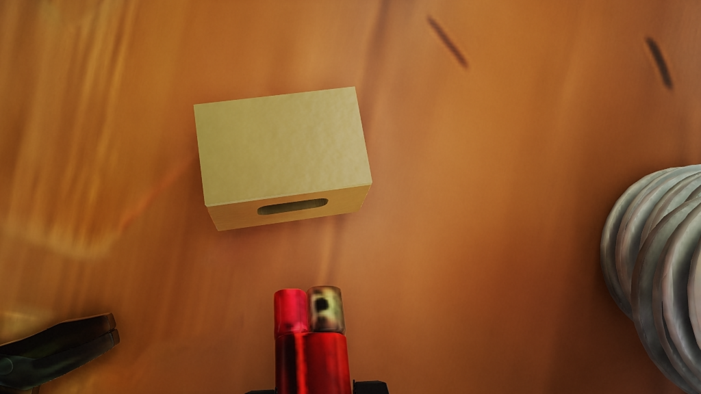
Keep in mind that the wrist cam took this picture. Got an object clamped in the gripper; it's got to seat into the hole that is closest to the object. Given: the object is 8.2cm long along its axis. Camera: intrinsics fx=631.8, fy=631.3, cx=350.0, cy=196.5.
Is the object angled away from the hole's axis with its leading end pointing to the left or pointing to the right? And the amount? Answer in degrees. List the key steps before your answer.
Leading end at (307,292)
30 mm back along its center line: (312,383)
If it were straight, that would be at (322,392)
The difference has a component of 8.2 px to the left
At about 3.47 px/mm, that's 8.2 / 3.47 = 2.4 mm
Its back end leans asin(2.4 / 30) = 5° that way, so its leading end points to the right
Answer: Right, 5 degrees
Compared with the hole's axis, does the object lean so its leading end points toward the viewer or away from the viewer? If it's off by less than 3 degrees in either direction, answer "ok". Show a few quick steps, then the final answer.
If it were straight, the object would be seen about 84° from end-on
It's seen about 58° from end-on
Its back end leans 84 - 58 = 26° toward the viewer, so its leading end points away from the viewer
Answer: Away
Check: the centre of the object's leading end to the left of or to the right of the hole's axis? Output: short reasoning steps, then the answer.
Leading end at (307,292), hole at (292,206)
Gap along the axis ≈ 27.9 mm
Pushed straight in, it lands at (294,206)
Its miss has a component of 1.9 px to the right
Scale that way ≈ 3.12 px/mm
Offset = 1.9 / 3.12 = 0.6 mm
Answer: Right
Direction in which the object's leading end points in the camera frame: [-0.09, -0.76, 0.65]
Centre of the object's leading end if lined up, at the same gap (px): (305,292)
